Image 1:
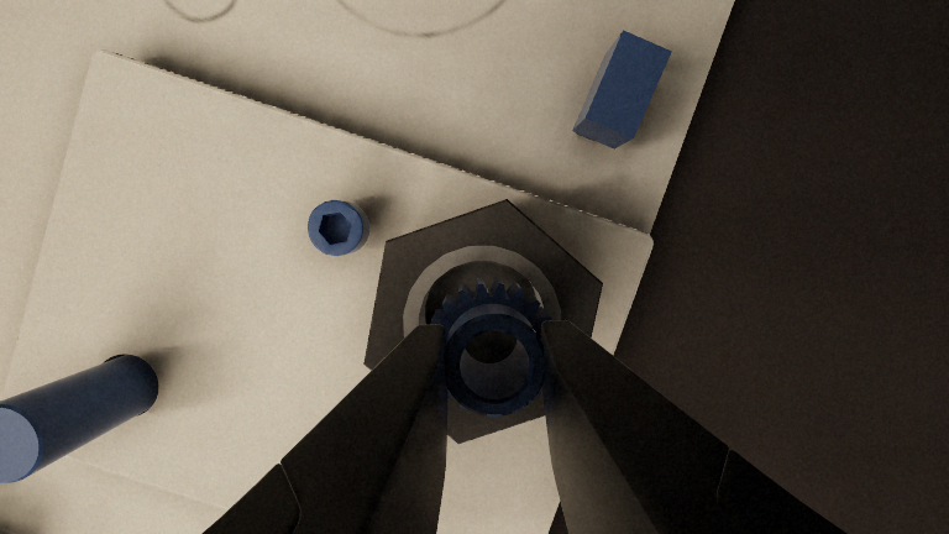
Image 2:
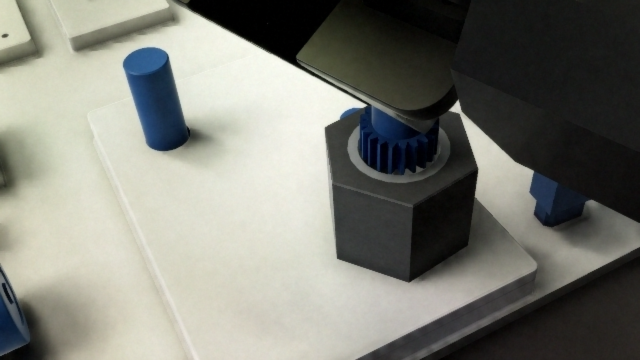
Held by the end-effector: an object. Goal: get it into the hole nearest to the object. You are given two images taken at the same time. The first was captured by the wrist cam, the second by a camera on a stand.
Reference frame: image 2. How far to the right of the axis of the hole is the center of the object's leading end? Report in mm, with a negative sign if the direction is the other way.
0
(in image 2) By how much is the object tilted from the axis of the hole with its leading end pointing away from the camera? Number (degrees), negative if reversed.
0
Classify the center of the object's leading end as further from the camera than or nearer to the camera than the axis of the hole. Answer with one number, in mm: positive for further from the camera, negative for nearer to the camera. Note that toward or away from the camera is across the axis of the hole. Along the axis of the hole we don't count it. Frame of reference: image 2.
-2
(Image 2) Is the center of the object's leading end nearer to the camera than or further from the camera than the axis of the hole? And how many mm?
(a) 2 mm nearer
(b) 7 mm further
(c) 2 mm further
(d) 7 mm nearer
a
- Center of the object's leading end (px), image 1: [489, 336]
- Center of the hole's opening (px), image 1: [482, 324]
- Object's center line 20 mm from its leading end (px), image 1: [494, 365]
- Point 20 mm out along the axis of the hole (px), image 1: [483, 350]
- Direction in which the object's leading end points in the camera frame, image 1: [-0.01, -0.08, 1.00]
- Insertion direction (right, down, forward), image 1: [0.01, -0.08, 1.00]
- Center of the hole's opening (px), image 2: [398, 146]
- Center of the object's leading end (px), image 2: [398, 147]
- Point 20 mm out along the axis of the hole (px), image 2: [400, 93]
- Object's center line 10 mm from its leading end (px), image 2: [399, 121]
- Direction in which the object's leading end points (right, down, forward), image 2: [0.04, 0.69, 0.72]
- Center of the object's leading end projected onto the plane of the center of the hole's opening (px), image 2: [398, 151]
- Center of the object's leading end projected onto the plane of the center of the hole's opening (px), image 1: [489, 334]
